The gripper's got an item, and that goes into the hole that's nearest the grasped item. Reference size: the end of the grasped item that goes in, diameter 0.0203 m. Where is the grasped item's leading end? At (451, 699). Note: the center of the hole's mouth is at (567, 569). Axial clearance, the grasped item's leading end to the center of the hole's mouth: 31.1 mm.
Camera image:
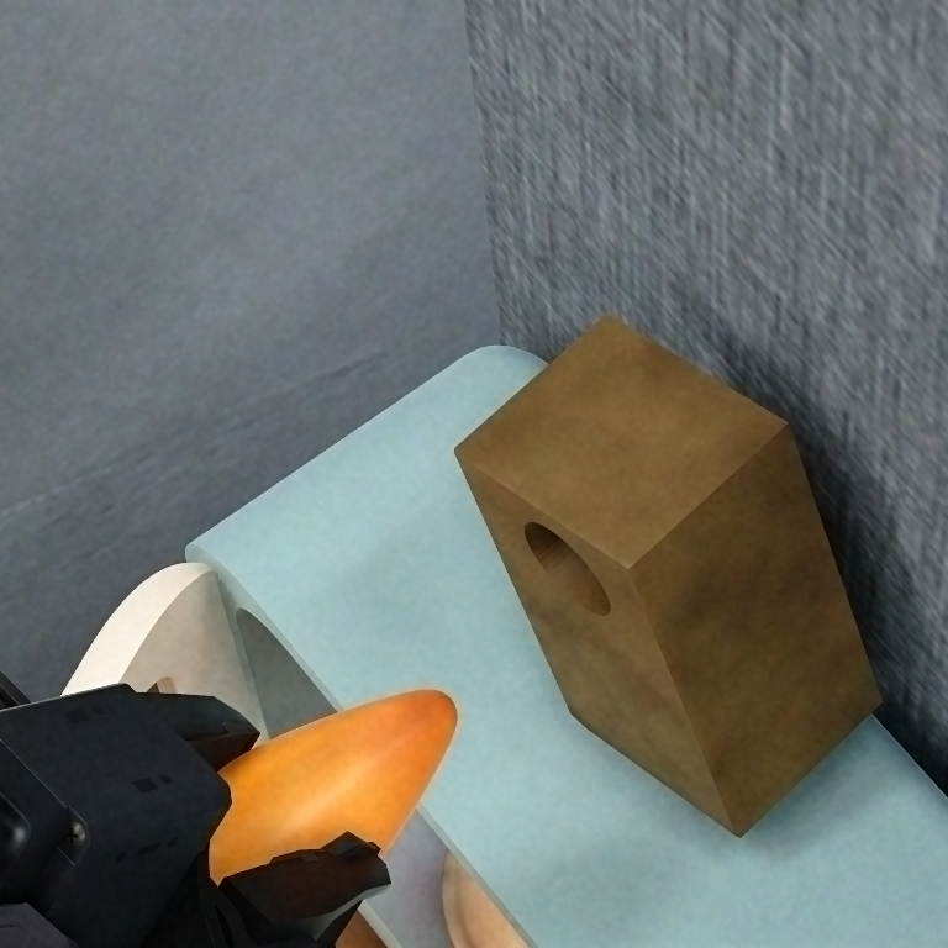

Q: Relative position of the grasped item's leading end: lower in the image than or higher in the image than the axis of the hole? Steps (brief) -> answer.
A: Leading end at (451, 699), hole at (567, 569)
Gap along the axis ≈ 31.1 mm
Pushed straight in, it lands at (578, 584)
Its miss has a component of 18.3 px down in the image
Scale that way ≈ 5.67 px/mm
Offset = 18.3 / 5.67 = 3.2 mm
Answer: lower
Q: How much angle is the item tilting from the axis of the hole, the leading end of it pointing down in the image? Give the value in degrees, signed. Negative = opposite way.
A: 3
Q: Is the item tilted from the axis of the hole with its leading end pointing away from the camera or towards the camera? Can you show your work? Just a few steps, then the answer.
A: If it were straight, the item would be seen about 76° from end-on
It's seen about 79° from end-on
Its rear end leans 79 - 76 = 3° away from the camera, so its leading end points towards the camera
Answer: towards
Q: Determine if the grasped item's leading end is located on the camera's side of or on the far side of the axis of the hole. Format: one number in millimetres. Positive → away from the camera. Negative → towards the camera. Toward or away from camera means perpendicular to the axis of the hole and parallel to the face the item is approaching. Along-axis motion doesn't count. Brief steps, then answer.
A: Leading end at (451, 699), hole at (567, 569)
Gap along the axis ≈ 31.1 mm
Pushed straight in, it lands at (578, 584)
Its miss has a component of 2.0 px away from the camera
Scale that way ≈ 1.64 px/mm
Offset = 2.0 / 1.64 = 1.2 mm
Answer: 1.2
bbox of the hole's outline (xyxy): [524, 522, 610, 615]
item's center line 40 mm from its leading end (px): (274, 844)
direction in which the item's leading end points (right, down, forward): [0.76, -0.61, 0.24]
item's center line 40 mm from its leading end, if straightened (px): (283, 852)
